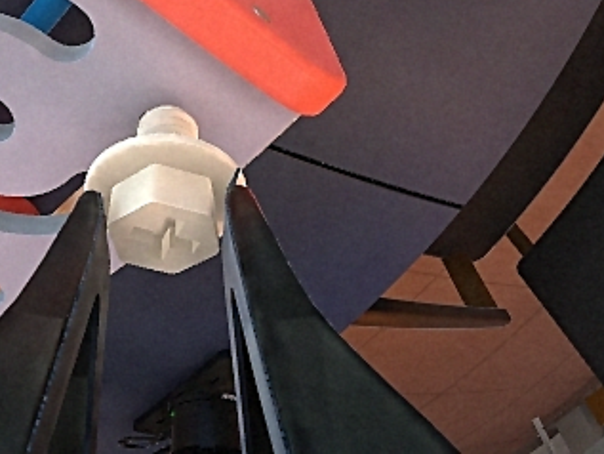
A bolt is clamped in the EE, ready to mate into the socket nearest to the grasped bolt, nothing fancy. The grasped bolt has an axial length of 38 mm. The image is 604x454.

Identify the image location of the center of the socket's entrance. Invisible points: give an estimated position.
(165, 132)

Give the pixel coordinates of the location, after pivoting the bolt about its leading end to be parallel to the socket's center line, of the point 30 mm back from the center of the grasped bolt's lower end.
(160, 205)

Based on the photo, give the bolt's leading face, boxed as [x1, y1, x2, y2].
[140, 103, 192, 144]

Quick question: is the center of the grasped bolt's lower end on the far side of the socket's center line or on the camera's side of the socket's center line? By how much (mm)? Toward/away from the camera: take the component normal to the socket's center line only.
camera's side, 3.7 mm

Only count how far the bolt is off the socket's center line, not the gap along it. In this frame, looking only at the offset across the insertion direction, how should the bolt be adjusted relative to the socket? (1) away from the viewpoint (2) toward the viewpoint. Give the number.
1

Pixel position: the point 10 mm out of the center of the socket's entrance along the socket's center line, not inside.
(164, 155)

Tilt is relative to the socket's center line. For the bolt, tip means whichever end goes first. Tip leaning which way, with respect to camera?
Toward the camera.

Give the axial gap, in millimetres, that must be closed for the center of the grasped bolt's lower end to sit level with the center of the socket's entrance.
2.0 mm

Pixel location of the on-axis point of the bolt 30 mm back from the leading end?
(162, 211)

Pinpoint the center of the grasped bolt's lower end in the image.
(166, 124)

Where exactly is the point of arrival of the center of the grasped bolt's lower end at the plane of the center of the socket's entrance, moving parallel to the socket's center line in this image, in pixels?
(166, 120)
